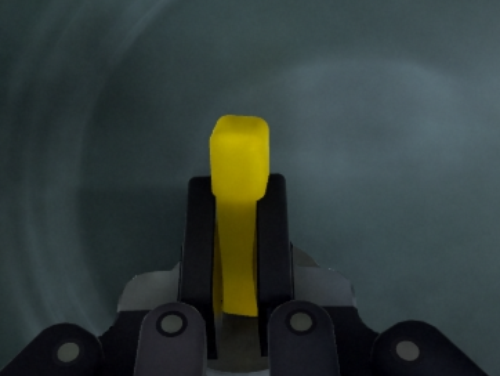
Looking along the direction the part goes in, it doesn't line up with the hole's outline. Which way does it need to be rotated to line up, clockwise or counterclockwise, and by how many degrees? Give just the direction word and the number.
counterclockwise 9
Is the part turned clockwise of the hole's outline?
Yes.
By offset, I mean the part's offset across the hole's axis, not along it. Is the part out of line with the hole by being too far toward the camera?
Yes
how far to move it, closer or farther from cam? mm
farther, 4 mm
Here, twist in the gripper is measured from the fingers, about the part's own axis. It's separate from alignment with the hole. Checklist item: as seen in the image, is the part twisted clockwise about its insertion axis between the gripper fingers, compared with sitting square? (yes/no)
Yes
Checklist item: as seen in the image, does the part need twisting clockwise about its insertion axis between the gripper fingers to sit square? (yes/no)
No
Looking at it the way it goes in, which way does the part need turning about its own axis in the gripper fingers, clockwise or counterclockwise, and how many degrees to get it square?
10° counterclockwise
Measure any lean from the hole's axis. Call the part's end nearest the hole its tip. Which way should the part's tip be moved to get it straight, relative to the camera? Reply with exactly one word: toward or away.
away
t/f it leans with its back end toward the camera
false
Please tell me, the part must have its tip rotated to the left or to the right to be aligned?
To the right.
